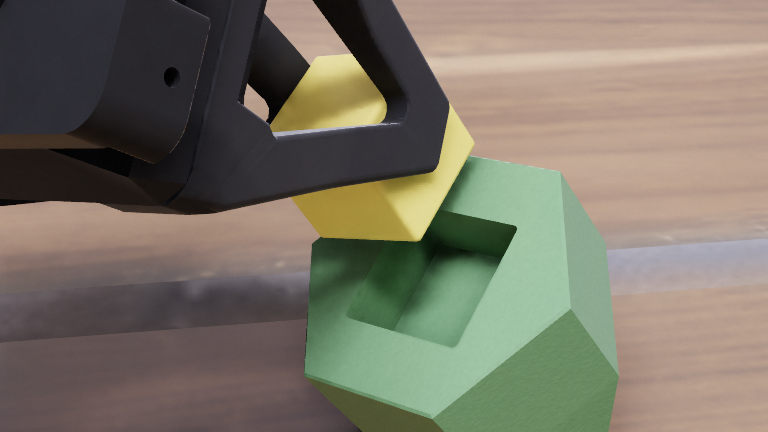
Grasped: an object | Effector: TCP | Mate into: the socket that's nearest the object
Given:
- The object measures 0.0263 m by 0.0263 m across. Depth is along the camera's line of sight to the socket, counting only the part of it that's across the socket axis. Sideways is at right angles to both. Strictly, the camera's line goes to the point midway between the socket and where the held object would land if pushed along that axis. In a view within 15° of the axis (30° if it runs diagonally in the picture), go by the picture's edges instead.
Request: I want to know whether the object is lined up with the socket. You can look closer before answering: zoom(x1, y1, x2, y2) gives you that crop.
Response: zoom(240, 32, 640, 432)
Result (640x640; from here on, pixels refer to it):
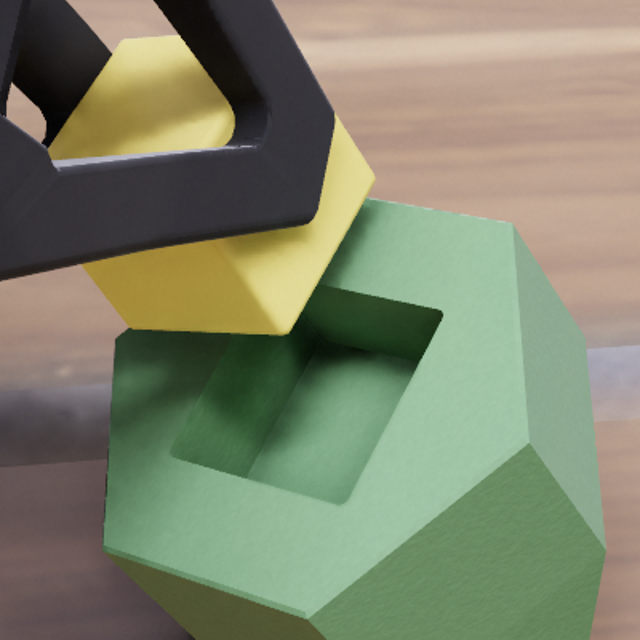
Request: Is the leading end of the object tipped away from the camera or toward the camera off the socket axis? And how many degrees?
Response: 9 degrees toward
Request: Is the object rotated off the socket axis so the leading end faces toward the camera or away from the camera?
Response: toward
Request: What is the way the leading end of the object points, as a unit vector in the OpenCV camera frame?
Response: [0.48, 0.66, 0.58]
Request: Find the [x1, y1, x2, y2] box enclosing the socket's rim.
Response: [166, 273, 446, 507]
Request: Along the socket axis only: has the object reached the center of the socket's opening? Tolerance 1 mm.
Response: no
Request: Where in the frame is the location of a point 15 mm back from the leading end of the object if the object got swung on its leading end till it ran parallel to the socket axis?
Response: (198, 186)
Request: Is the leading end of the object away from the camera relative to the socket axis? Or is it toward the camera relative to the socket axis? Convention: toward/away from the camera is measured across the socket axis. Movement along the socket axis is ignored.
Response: away
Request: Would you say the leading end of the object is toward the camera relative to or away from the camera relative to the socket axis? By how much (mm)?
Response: 17 mm away
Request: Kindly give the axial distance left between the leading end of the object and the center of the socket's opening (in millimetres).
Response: 6
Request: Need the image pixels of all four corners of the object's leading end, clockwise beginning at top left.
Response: (221, 181), (381, 178), (290, 339), (128, 332)
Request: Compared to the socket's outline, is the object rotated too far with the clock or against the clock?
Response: against
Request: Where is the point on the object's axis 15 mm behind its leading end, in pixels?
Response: (195, 172)
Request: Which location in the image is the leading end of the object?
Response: (253, 255)
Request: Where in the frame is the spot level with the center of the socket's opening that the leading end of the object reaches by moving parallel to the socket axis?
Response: (273, 281)
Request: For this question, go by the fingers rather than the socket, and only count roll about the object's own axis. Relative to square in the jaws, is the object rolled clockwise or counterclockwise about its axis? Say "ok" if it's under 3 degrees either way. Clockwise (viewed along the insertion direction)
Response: ok
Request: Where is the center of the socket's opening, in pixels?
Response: (304, 384)
